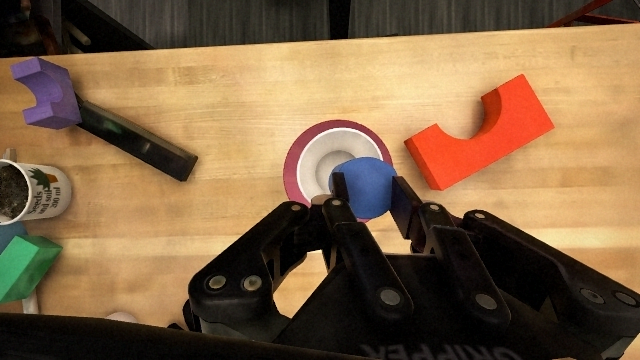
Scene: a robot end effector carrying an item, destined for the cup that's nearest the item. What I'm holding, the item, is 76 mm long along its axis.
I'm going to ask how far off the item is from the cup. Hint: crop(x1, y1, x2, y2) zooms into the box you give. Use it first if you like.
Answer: crop(270, 60, 480, 270)
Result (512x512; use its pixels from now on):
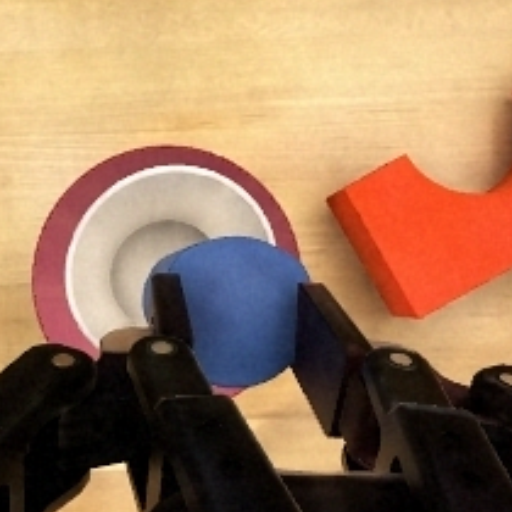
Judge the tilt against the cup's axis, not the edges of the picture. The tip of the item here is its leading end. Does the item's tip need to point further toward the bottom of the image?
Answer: Yes
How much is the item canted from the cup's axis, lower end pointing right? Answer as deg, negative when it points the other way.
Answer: -5
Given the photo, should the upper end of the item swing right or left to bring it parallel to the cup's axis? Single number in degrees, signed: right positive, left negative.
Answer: -5
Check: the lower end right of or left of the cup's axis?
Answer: Right
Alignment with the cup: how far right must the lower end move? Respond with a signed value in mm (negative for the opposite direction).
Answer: -9.6
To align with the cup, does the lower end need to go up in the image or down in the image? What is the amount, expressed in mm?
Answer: Up, 11.3 mm
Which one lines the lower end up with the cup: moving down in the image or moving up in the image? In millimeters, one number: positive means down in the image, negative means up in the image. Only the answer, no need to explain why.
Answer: -11.3
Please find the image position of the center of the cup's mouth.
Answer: (170, 269)
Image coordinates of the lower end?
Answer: (196, 300)
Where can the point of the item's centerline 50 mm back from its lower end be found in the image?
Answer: (223, 306)
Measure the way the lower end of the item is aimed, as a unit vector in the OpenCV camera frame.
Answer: [-0.04, -0.03, 1.00]
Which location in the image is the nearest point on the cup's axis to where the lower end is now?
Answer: (170, 269)
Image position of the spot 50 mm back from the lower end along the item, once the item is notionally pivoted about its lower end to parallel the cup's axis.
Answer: (208, 301)
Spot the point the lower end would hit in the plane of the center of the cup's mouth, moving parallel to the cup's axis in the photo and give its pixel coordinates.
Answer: (195, 299)
